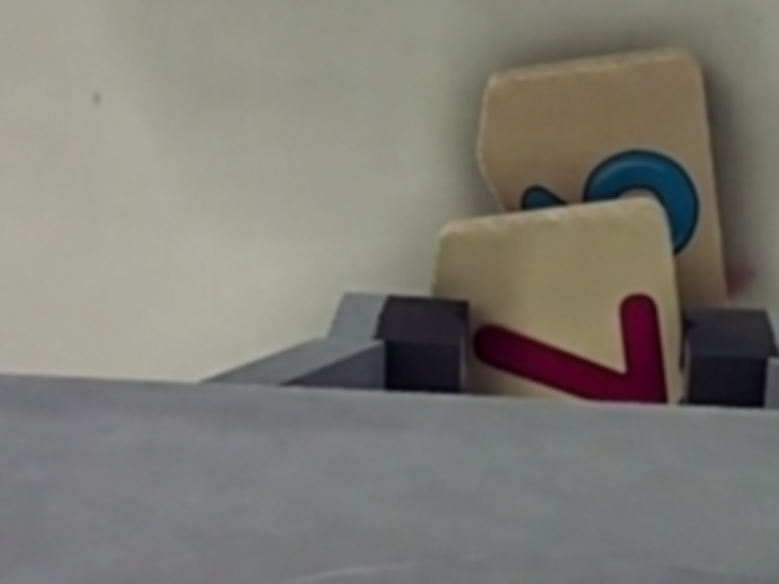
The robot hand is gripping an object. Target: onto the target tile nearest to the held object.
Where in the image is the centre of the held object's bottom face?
[561, 356]
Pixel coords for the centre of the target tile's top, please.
[601, 208]
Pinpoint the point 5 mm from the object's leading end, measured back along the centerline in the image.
[561, 369]
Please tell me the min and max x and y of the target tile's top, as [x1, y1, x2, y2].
[466, 52, 732, 355]
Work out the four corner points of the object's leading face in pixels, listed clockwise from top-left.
[421, 224], [663, 193], [699, 485], [464, 510]
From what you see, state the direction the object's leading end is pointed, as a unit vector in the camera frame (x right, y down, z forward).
[0.08, -0.20, 0.98]
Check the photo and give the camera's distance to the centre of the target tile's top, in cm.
20.4 cm
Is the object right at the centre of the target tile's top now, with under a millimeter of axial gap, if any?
No
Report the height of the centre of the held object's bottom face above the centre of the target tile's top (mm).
14.9
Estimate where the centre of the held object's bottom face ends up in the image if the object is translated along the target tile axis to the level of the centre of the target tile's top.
[564, 309]
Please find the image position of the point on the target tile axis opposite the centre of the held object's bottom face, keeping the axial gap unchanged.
[601, 249]
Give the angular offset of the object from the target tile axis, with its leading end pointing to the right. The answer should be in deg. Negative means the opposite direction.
-1
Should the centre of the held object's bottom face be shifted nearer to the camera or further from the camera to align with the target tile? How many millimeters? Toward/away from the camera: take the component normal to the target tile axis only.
13.4 mm nearer
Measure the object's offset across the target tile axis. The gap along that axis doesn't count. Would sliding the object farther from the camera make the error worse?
Yes
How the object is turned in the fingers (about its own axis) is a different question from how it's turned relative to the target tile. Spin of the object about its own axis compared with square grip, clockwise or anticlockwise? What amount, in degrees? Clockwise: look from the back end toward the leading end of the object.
10° anticlockwise
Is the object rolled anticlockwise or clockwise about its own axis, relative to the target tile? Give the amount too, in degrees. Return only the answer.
0°
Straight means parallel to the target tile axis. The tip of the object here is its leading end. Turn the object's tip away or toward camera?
toward
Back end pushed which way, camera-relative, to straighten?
Away from the camera.
